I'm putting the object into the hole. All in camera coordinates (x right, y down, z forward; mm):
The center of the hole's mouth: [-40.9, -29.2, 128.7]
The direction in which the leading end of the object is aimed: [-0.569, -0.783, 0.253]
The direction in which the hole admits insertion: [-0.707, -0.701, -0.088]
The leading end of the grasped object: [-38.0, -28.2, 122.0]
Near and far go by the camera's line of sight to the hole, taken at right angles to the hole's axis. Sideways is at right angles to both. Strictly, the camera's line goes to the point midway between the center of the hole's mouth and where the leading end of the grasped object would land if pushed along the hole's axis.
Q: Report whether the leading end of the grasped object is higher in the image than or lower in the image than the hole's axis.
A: higher
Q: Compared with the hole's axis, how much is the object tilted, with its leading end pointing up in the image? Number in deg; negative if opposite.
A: 10
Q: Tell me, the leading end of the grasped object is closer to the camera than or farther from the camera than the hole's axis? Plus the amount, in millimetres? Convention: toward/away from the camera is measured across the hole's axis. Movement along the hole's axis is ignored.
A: 7.0 mm closer
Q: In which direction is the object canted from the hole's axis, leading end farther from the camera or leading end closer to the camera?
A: farther
